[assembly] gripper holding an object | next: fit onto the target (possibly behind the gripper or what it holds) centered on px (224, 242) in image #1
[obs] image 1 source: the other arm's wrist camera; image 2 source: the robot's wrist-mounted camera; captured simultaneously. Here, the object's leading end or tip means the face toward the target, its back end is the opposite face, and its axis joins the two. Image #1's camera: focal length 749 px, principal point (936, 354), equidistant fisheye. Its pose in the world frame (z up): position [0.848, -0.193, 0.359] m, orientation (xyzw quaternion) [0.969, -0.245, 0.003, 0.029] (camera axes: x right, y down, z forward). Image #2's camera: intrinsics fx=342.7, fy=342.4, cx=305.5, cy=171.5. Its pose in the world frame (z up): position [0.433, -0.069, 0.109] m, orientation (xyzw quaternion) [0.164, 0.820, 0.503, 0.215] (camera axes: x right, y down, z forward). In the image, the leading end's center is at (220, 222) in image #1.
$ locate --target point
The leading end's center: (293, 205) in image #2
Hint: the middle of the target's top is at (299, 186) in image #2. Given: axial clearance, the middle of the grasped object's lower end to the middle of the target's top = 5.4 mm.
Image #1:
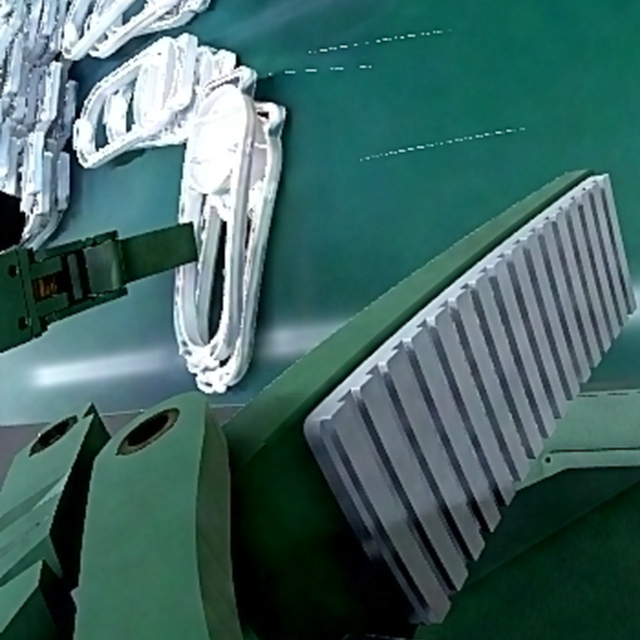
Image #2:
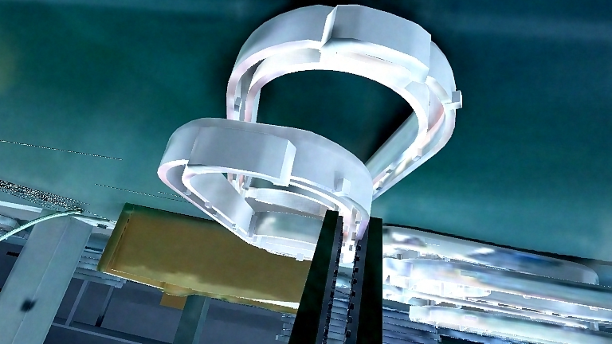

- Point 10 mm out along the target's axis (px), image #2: (294, 208)
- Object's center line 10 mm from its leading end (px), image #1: (208, 220)
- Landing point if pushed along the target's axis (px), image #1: (227, 223)

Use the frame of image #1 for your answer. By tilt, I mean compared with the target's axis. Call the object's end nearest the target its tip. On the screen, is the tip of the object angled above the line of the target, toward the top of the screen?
No

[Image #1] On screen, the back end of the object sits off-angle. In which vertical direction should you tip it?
Down
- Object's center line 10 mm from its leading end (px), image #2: (288, 227)
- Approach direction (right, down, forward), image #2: [0.19, -0.90, 0.40]

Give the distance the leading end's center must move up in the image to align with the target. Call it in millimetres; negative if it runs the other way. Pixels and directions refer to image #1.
-11.2

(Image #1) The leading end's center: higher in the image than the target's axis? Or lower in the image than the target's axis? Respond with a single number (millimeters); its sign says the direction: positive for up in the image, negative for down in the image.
11.2

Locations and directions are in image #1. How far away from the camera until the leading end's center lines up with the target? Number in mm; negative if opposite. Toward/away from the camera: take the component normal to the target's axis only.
0.8

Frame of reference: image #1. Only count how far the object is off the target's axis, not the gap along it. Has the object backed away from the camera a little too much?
No
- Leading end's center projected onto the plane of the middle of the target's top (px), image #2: (295, 194)
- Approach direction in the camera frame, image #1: [-0.02, -0.05, 1.00]
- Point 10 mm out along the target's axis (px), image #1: (212, 241)
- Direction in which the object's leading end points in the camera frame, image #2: [0.19, -0.92, 0.34]

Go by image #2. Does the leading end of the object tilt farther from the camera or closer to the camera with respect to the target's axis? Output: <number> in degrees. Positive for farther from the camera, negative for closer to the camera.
-4
